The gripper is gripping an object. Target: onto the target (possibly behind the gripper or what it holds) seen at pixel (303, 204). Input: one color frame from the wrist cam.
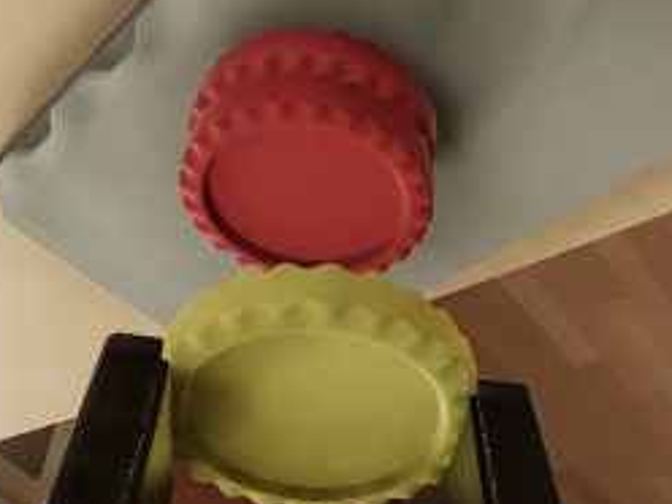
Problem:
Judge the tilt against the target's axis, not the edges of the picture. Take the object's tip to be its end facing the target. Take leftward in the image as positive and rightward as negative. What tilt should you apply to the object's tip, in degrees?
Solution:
-4°

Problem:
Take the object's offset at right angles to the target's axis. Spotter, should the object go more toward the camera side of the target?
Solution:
No

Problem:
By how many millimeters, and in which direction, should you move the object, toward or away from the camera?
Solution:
4 mm away from the camera

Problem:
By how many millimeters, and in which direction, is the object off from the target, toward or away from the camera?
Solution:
4 mm toward the camera

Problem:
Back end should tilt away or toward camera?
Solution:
away

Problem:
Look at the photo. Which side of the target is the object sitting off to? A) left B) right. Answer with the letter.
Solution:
B
